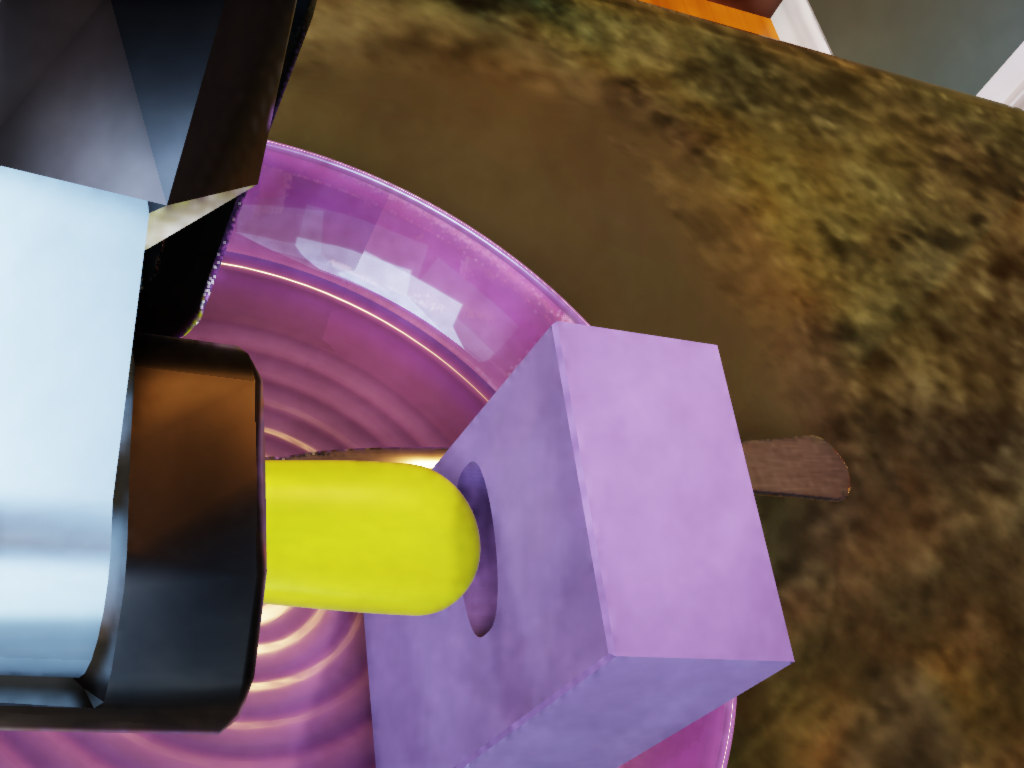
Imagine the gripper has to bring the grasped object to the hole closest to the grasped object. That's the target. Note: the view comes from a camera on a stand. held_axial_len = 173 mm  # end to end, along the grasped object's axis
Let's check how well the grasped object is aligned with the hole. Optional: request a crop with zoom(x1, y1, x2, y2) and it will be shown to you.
zoom(220, 410, 540, 730)
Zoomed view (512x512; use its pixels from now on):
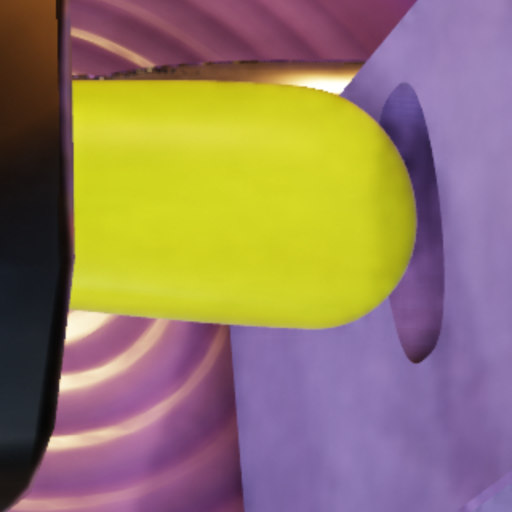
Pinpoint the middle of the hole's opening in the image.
(409, 219)
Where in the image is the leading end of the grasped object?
(412, 209)
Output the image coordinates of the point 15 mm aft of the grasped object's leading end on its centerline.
(258, 201)
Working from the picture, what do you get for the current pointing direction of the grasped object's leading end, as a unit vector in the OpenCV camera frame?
[0.91, 0.10, 0.41]
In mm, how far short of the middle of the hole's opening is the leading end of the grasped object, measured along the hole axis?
1.4 mm
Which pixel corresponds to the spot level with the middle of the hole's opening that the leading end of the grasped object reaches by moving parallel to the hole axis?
(426, 210)
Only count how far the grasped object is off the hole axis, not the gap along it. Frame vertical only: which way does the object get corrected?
Toward the bottom
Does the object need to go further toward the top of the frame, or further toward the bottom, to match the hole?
Further toward the bottom
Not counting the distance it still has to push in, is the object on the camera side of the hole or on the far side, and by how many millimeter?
On the camera side, 3.6 mm.
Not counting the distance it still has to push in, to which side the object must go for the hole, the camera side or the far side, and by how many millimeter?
To the far side, 3.6 mm.
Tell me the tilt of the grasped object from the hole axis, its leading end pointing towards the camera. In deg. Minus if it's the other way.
1
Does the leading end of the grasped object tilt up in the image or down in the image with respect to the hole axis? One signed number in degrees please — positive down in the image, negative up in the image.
-1
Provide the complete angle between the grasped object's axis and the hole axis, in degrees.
1
